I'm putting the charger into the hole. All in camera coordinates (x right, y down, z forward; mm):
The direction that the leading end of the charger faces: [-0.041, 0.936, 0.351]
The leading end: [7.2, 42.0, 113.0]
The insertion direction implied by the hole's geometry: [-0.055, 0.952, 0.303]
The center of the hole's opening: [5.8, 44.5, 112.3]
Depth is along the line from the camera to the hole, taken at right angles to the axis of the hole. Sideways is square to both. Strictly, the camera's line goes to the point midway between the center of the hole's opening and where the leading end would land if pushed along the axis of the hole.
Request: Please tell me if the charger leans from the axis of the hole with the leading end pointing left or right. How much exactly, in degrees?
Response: 0°
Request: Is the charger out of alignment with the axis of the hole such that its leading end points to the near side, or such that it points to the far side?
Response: Far side
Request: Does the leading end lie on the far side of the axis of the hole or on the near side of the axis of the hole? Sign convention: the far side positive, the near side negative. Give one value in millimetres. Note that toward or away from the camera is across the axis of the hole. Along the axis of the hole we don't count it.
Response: +1.5
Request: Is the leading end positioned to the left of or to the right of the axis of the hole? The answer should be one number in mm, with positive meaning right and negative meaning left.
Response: +1.1
